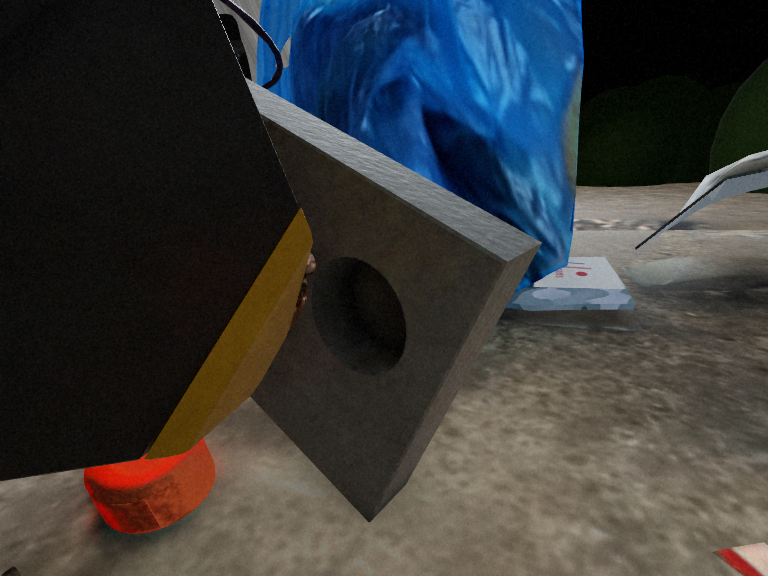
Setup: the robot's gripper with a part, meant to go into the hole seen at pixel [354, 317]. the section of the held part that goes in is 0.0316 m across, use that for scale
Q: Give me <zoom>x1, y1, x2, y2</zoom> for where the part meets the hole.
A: <zoom>120, 120, 470, 470</zoom>
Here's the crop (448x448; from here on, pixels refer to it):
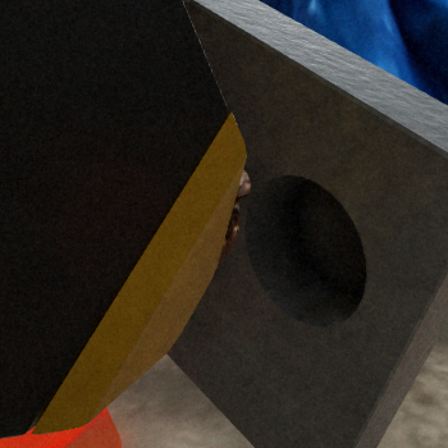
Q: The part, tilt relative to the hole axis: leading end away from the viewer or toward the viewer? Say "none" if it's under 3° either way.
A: none
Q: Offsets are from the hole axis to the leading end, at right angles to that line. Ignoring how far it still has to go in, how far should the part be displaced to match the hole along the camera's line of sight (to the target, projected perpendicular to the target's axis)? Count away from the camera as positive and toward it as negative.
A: -9.2 mm
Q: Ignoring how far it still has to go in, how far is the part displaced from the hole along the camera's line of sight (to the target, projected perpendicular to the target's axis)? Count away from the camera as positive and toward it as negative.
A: +9.2 mm
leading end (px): (239, 182)
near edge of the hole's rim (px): (359, 236)
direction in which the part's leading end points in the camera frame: [0.62, -0.27, 0.73]
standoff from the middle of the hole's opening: 0.8 mm
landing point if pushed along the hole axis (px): (242, 181)
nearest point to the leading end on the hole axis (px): (298, 254)
